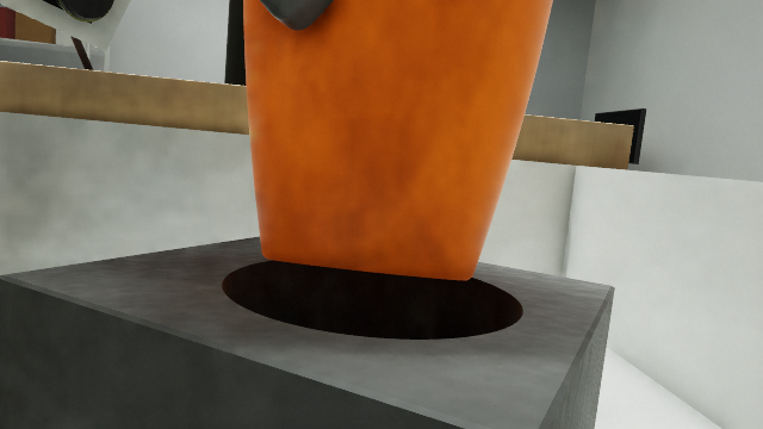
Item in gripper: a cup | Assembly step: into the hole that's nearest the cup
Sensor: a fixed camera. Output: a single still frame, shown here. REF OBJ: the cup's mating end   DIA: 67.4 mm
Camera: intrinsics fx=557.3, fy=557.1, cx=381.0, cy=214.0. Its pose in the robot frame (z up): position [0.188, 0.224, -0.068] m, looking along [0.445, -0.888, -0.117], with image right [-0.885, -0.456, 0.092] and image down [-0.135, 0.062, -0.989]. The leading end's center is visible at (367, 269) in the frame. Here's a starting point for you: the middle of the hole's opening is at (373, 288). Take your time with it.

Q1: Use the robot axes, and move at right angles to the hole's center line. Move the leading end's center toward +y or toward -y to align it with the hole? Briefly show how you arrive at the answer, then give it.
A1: Move to the right ≈ 2.0 mm, along [-0.89, -0.46, 0.00]
Move further from the camera ≈ 2.4 mm, along [0.46, -0.89, 0.00]
y: 2.0 × -0.46 + 2.4 × -0.89 = -3.1 mm
=> -y
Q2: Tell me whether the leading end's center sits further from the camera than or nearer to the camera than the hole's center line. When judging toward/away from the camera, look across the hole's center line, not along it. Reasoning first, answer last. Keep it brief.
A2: Leading end at (367, 269), hole at (373, 288)
Gap along the axis ≈ 5.1 mm
Pushed straight in, it lands at (365, 289)
Its miss has a component of 2.4 px nearer to the camera
Scale that way ≈ 1.02 px/mm
Offset = 2.4 / 1.02 = 2.4 mm
=> Nearer
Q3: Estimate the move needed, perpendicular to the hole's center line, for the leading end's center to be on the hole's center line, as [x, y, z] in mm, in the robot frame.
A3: [-0.7, -3.0, 0.0]
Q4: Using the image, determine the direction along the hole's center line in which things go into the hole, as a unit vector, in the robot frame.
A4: [0.00, 0.00, -1.00]
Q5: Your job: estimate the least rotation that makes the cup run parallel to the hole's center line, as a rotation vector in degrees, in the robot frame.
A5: [-10, -4, 0]
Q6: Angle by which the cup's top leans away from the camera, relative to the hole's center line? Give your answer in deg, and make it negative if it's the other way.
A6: 11
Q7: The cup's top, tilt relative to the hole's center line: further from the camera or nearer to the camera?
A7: Further
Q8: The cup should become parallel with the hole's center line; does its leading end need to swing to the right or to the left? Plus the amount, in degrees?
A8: Right, 1°
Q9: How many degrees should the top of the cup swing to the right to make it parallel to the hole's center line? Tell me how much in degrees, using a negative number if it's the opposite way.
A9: -1
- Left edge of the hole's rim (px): (227, 274)
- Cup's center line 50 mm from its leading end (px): (388, 69)
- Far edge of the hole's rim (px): (375, 259)
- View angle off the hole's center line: 76°
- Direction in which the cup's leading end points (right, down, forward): [-0.10, 0.99, -0.08]
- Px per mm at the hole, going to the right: 4.0
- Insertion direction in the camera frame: [-0.09, 0.99, 0.12]
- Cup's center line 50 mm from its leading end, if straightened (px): (386, 59)
